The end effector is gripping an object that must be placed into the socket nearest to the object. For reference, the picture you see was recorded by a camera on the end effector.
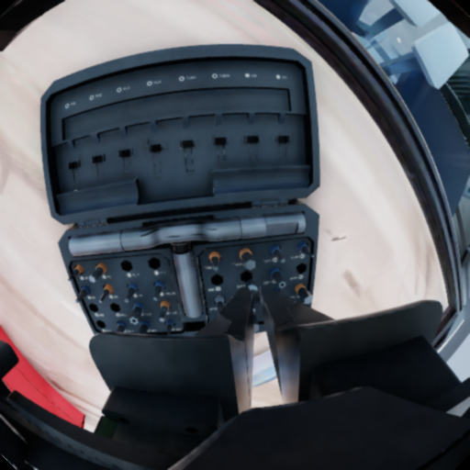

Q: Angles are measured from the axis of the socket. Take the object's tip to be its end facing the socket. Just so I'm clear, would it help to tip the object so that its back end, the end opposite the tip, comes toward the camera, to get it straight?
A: No
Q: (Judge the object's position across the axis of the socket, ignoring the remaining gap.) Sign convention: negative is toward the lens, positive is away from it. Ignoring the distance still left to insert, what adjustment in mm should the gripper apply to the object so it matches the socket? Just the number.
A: 3
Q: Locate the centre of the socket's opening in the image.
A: (246, 276)
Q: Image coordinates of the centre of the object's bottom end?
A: (250, 285)
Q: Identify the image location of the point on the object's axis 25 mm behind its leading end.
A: (255, 301)
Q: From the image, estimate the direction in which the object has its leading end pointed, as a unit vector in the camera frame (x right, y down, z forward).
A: [-0.02, -0.07, 1.00]
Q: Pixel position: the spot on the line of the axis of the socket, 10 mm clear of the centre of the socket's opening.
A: (249, 285)
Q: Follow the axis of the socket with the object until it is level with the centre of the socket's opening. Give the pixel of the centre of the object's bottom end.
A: (245, 272)
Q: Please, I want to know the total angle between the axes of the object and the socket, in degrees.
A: 16°
